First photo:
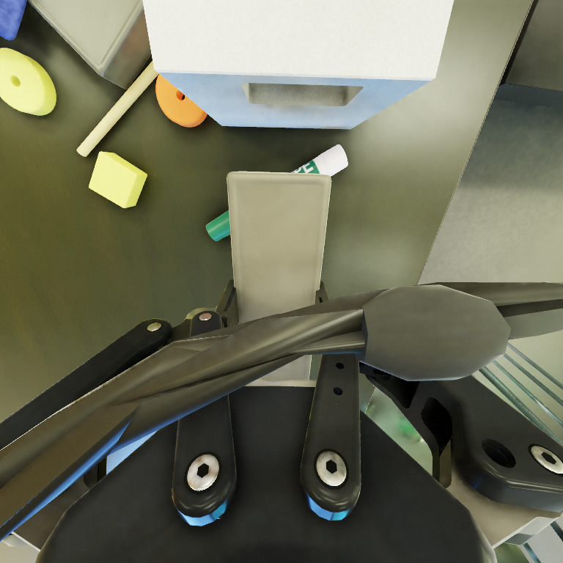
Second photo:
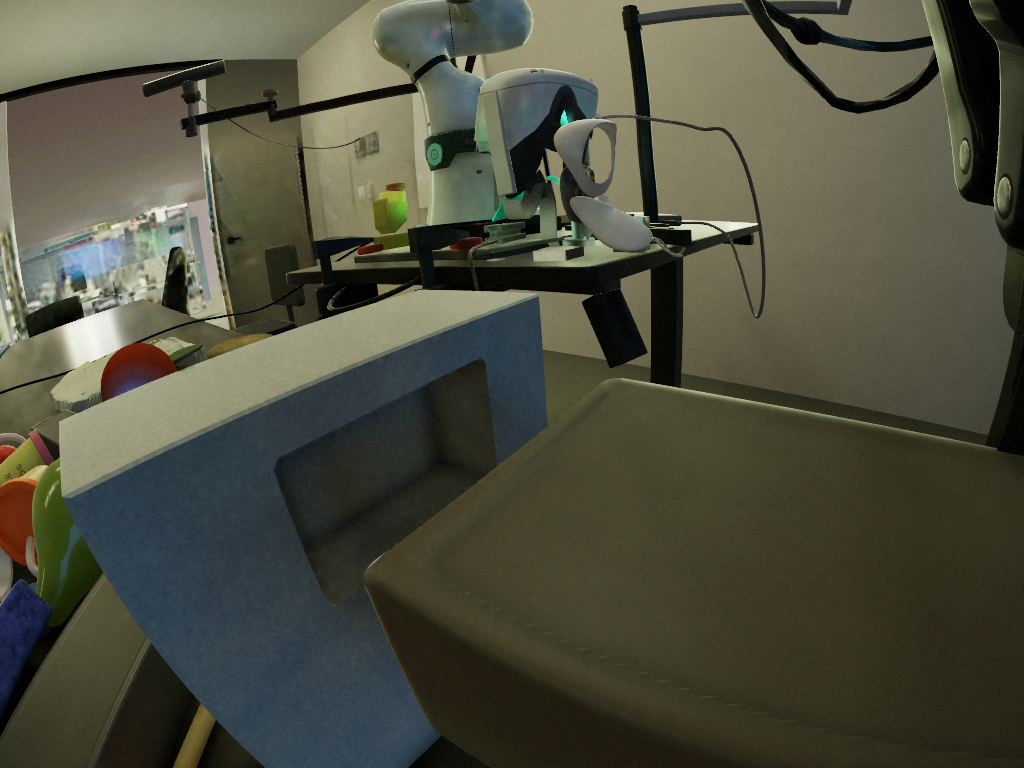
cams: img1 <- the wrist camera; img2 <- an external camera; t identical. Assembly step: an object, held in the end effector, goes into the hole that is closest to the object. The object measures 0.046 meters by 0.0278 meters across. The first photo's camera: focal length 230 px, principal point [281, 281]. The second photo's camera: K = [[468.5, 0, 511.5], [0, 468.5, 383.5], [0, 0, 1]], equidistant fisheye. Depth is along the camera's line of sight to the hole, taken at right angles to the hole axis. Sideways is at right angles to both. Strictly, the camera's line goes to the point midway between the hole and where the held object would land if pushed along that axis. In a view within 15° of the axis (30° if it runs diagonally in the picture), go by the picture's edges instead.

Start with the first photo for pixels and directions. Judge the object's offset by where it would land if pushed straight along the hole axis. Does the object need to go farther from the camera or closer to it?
Farther from the camera, by 5 mm.
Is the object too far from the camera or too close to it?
Too close to the camera, by 5 mm.
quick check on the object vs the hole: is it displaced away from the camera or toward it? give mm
toward the camera, 5 mm
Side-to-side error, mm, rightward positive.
-8 mm
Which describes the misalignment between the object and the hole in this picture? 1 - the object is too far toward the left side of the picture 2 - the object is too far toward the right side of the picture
1
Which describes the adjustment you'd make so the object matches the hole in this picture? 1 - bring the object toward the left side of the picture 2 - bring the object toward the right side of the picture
2
